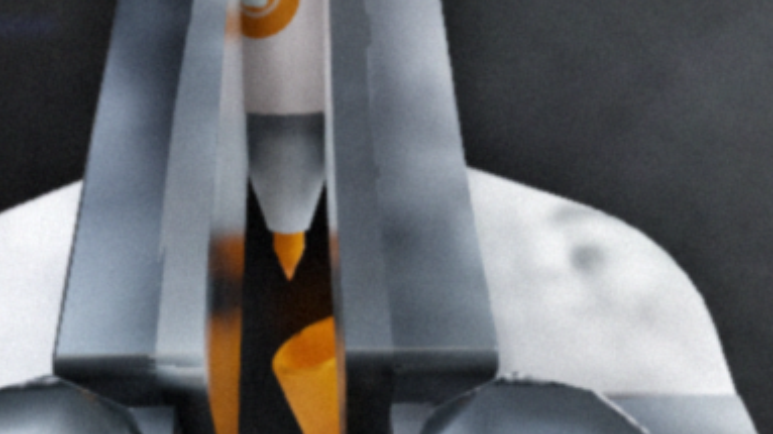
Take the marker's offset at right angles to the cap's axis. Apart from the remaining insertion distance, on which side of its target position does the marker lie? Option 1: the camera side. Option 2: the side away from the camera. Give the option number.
1

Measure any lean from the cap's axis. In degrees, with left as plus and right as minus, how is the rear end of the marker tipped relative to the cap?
-23°

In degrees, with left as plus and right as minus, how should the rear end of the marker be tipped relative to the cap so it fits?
+23°

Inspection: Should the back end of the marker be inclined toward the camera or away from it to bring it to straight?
The back end should be inclined 4° away from the camera.

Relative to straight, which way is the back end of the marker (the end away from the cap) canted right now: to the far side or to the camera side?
Camera side
